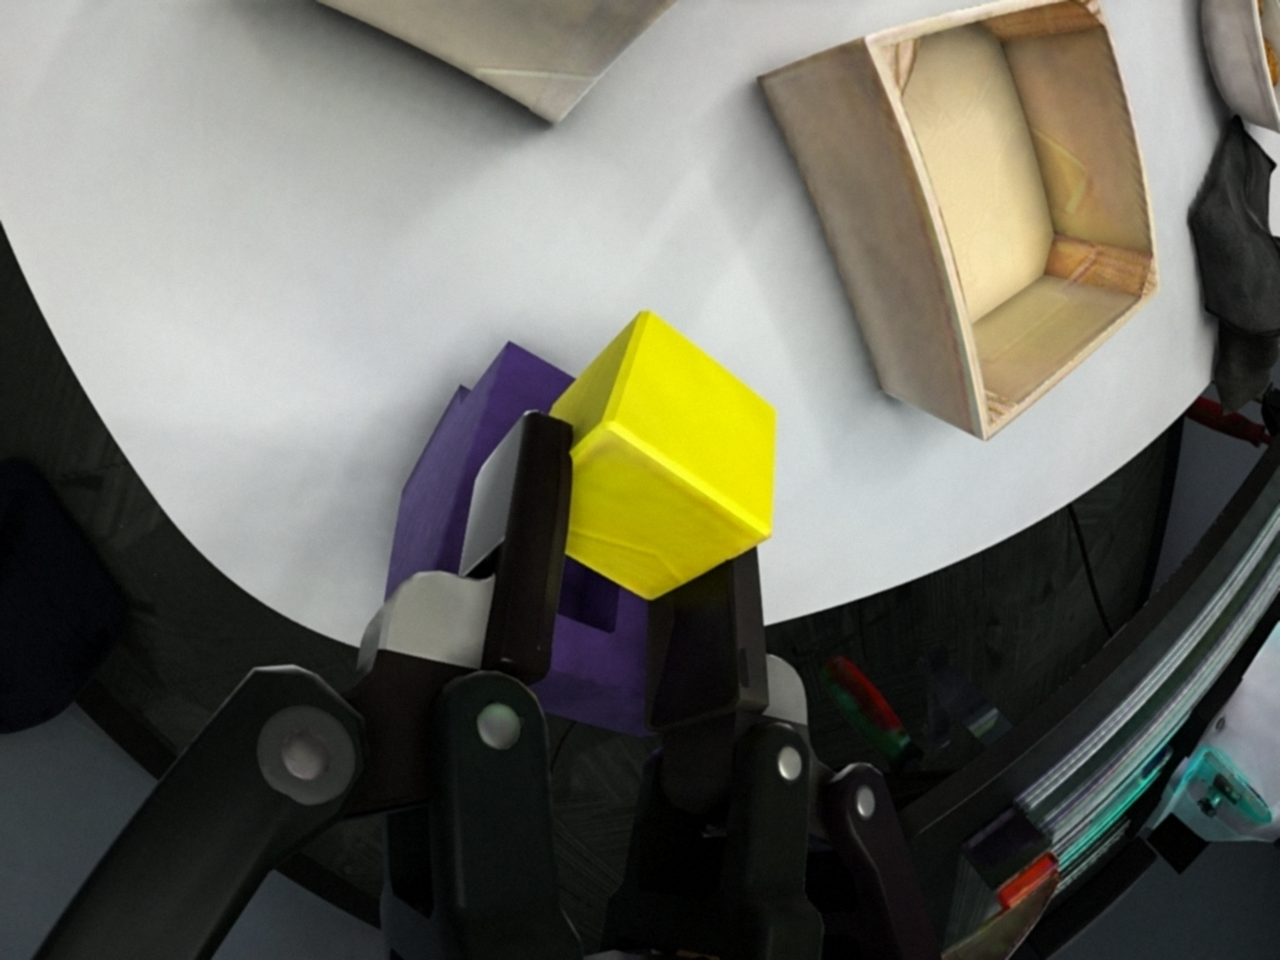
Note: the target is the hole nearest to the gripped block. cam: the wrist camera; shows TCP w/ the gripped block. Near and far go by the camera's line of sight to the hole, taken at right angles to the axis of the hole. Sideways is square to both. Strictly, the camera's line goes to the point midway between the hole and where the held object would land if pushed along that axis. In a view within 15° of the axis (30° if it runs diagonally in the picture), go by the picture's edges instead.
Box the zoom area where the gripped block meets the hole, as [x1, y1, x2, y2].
[310, 260, 760, 710]
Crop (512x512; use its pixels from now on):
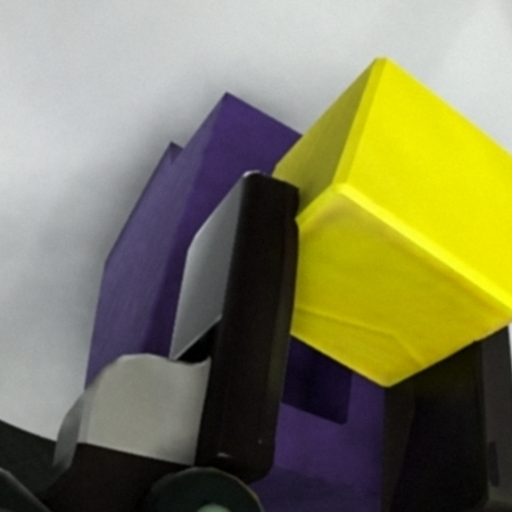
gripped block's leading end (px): (328, 275)
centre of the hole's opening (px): (283, 325)
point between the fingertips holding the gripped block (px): (350, 254)
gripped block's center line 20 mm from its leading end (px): (407, 213)
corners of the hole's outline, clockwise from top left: (223, 224), (361, 293), (346, 427), (186, 364)
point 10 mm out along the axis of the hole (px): (313, 303)
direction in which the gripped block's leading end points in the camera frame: [-0.60, 0.45, 0.66]
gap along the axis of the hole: 19.5 mm
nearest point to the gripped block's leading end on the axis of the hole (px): (344, 280)
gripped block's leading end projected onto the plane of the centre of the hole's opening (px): (267, 320)
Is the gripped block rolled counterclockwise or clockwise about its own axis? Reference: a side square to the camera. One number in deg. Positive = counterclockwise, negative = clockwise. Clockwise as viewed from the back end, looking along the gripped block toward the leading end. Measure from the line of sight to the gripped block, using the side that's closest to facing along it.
+27
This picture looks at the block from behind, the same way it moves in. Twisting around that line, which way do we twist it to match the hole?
Counterclockwise.
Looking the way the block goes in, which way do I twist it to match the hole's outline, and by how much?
Counterclockwise, 7°
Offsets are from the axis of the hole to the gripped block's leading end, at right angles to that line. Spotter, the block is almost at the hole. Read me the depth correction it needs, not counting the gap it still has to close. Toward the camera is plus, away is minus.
-2.3 mm
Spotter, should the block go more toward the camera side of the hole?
No
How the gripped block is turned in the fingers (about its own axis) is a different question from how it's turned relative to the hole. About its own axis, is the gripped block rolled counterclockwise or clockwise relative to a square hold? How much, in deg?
12° clockwise
